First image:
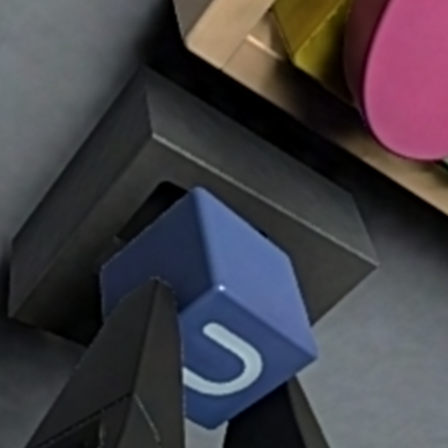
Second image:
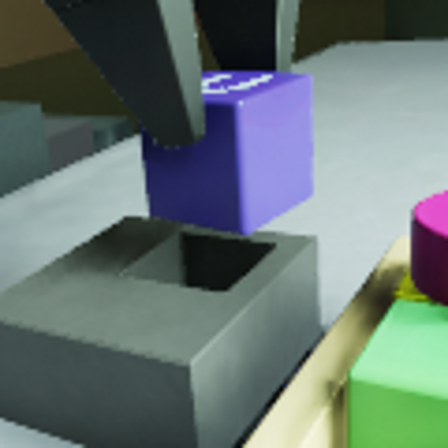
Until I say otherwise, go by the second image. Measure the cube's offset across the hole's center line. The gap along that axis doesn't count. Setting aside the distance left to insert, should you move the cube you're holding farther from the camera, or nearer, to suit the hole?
Farther

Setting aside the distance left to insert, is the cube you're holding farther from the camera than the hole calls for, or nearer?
Nearer

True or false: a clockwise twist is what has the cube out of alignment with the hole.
True

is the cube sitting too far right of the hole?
yes

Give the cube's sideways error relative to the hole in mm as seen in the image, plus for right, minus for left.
+8.6 mm

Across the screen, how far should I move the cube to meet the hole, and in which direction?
8.6 mm to the left
